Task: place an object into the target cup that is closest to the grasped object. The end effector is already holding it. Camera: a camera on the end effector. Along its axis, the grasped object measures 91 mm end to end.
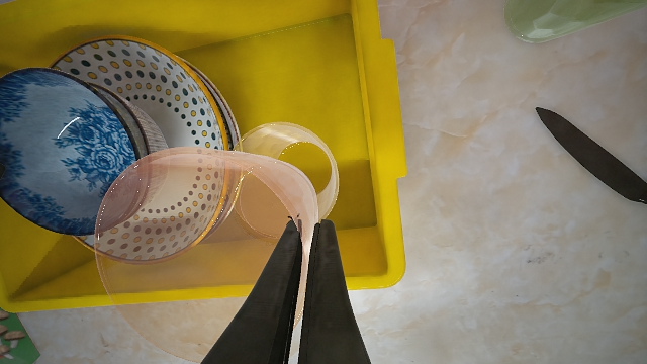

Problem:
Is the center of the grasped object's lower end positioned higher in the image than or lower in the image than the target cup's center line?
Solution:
lower
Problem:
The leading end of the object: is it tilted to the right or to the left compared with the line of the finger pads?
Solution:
right
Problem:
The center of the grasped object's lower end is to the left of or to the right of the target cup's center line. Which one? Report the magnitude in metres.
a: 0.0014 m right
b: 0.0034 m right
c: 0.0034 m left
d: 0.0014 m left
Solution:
c
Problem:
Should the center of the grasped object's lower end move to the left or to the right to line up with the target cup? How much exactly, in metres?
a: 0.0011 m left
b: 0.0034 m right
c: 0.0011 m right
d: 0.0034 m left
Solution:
b
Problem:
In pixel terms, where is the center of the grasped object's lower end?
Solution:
(275, 203)
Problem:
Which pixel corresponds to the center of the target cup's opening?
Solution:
(280, 181)
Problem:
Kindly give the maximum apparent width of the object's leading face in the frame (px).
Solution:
86
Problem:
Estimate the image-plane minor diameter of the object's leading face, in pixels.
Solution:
81
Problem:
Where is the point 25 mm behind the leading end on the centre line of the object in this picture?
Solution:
(262, 213)
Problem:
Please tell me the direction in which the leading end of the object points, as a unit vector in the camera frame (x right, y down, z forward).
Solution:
[0.12, -0.16, 0.98]
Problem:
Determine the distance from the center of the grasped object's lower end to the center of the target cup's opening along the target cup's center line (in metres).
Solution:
0.0028
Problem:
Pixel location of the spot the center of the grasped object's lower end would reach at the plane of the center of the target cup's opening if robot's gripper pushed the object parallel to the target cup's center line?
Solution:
(276, 202)
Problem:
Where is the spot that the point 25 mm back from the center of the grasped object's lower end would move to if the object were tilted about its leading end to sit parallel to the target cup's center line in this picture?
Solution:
(262, 212)
